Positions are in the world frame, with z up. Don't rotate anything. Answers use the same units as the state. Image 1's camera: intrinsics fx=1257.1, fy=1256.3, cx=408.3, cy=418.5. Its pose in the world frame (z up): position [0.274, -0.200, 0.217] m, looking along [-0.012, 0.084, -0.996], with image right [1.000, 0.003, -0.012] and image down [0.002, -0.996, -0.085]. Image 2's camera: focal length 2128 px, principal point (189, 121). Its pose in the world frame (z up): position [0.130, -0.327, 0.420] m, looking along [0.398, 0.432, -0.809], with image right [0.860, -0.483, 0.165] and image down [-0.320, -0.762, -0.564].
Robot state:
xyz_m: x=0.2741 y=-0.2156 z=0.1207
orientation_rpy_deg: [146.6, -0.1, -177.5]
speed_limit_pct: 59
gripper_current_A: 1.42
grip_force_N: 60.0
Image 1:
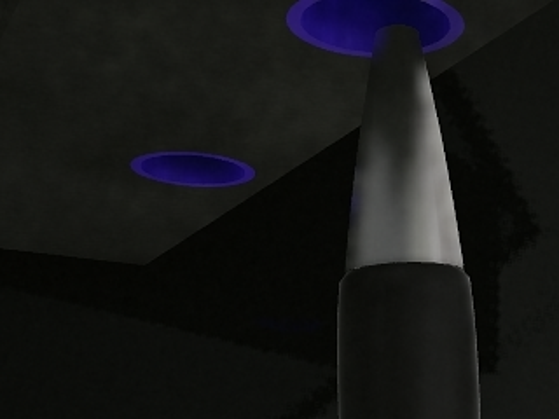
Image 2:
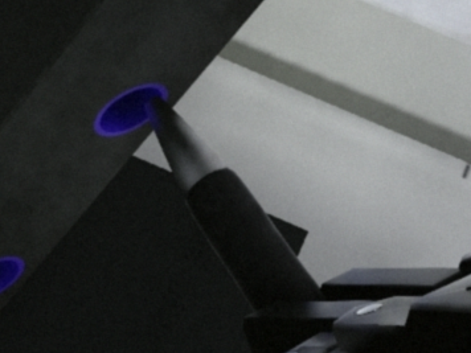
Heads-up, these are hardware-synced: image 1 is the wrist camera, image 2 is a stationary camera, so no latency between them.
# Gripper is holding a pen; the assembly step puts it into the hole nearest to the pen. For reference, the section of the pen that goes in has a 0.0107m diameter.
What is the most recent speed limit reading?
59%
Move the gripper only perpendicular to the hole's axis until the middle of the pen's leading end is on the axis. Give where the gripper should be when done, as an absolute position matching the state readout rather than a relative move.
x=0.2722 y=-0.2156 z=0.1155
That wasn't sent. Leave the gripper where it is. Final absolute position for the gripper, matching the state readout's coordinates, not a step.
x=0.2741 y=-0.2156 z=0.1207
